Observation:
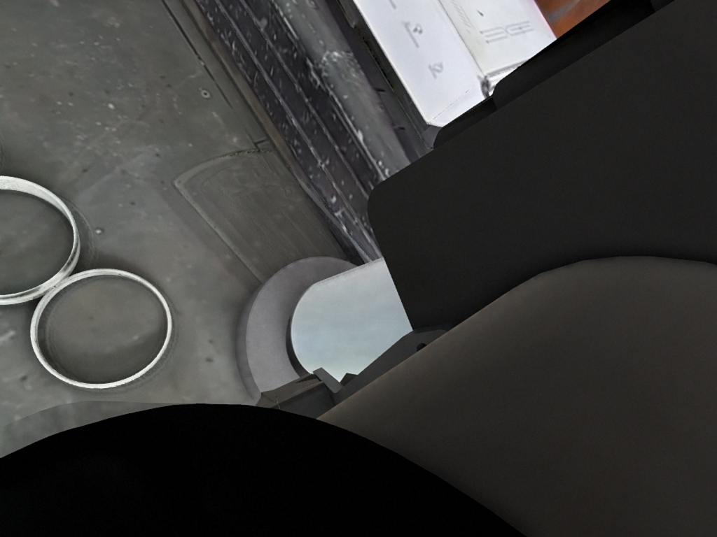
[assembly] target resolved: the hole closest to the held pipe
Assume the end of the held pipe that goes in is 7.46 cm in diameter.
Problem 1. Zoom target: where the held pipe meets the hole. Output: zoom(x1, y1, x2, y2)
zoom(220, 240, 450, 470)
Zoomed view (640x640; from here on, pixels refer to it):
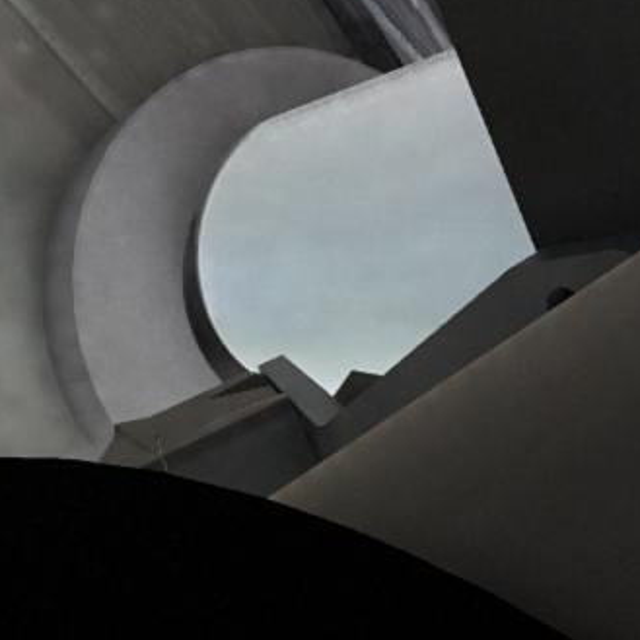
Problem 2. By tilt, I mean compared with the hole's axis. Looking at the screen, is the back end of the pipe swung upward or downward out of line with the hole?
downward
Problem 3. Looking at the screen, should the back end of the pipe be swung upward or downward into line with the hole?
upward
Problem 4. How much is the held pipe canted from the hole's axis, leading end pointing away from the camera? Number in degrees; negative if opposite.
0
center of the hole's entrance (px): (314, 277)
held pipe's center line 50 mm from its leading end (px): (427, 231)
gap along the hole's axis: 7.9 mm
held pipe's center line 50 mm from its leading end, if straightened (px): (420, 215)
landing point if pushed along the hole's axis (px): (309, 253)
